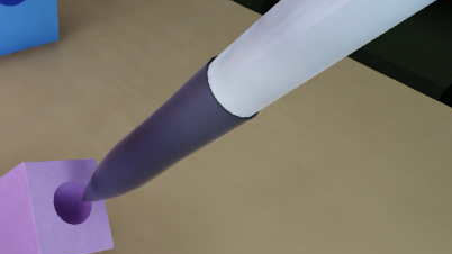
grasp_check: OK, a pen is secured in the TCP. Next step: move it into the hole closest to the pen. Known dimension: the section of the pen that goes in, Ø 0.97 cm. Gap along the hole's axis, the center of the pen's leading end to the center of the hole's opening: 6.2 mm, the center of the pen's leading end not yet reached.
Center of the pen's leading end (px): (84, 199)
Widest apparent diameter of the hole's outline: 44 px
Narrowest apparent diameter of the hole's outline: 37 px
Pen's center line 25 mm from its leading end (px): (136, 160)
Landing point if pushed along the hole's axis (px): (72, 203)

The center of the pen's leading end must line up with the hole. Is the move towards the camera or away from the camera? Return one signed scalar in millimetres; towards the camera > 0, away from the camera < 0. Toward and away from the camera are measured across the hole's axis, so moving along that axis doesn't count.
-0.4

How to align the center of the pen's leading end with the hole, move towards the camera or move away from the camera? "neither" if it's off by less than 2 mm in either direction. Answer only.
neither

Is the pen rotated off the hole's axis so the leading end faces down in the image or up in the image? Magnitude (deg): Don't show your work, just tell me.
8° down

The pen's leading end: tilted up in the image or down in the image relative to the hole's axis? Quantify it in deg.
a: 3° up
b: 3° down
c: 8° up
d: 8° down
d

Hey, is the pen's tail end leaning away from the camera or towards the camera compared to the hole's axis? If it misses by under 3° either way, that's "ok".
Towards

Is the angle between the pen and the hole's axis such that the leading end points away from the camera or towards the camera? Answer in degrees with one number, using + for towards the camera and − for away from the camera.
-5
